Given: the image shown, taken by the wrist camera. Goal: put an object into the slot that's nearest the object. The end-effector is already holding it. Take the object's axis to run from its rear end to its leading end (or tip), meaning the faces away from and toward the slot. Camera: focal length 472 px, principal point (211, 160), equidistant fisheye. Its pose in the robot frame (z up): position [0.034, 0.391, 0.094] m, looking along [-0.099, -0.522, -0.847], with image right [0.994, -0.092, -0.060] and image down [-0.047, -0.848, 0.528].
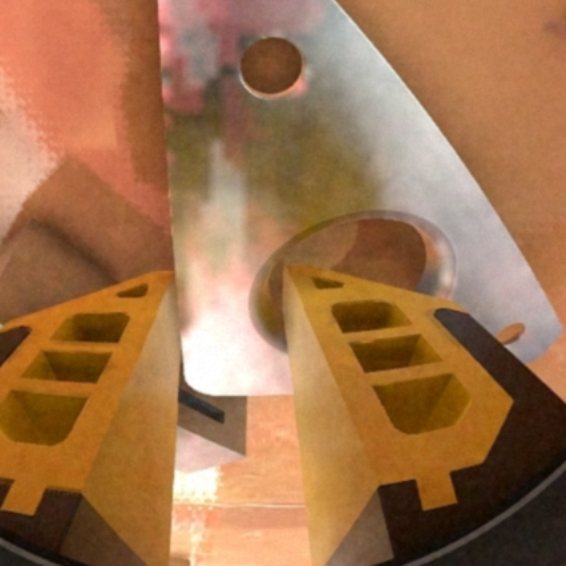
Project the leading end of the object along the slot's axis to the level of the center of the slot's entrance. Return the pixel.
(166, 399)

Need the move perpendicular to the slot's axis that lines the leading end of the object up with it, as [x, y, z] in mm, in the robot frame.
[2.7, -3.4, -3.5]

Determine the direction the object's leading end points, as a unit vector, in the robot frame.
[-0.76, -0.65, 0.05]

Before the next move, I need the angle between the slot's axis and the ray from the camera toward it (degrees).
48.1°

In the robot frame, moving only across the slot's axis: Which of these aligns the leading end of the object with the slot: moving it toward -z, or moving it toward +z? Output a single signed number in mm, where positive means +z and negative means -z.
-3.5

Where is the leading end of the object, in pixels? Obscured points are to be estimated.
(196, 387)

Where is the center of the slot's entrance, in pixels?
(179, 395)

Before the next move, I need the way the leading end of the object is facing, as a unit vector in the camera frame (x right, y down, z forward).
[-0.70, 0.61, 0.37]

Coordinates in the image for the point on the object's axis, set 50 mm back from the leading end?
(364, 288)

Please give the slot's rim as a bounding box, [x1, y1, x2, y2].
[127, 359, 224, 425]

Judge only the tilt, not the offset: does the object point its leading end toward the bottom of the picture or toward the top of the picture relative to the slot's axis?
down

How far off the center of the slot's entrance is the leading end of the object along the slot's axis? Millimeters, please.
11.1 mm

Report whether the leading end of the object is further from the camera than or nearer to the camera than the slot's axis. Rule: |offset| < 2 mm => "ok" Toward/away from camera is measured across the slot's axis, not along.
nearer

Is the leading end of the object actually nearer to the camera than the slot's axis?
yes
